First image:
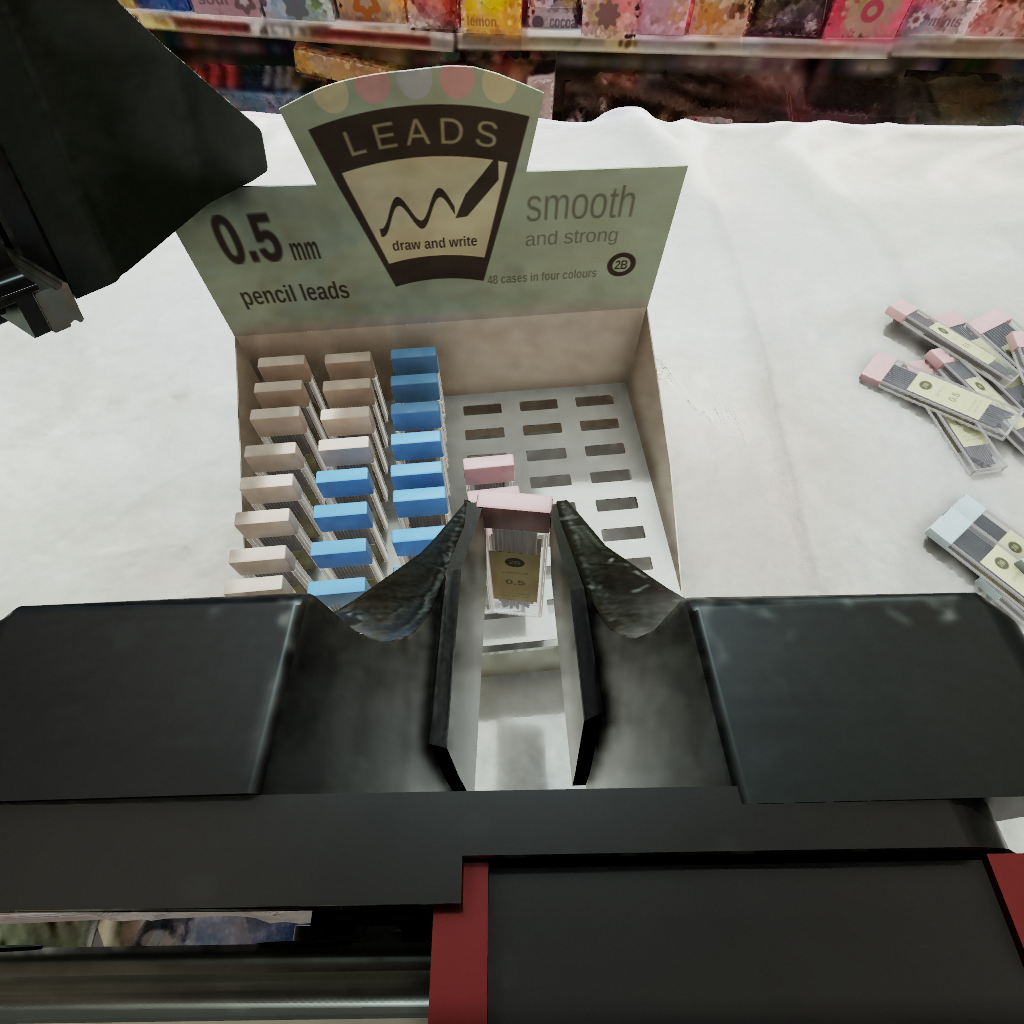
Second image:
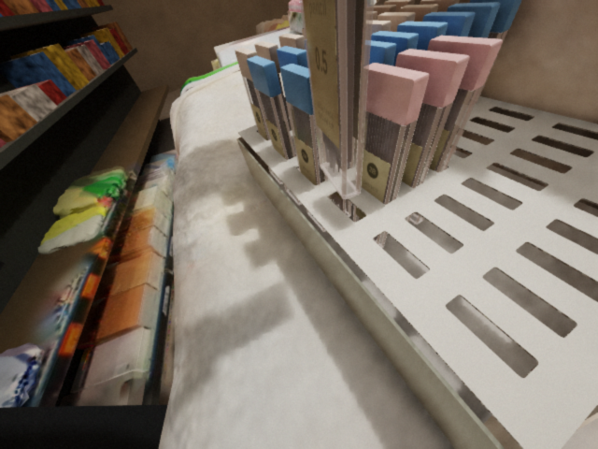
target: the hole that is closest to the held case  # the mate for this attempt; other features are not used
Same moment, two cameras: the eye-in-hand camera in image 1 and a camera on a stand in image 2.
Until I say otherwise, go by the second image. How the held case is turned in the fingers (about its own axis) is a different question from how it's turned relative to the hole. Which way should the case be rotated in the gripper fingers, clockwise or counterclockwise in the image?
Counterclockwise

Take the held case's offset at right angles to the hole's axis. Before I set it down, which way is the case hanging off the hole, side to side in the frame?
Left

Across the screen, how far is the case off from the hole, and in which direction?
3 mm to the left

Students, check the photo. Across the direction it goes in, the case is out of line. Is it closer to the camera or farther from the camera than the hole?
Closer

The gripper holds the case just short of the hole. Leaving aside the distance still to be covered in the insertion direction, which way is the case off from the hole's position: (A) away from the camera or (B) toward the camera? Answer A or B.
B

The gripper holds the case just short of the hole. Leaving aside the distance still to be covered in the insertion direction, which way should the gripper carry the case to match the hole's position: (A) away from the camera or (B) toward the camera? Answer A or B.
A

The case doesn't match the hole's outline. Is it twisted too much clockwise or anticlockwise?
clockwise
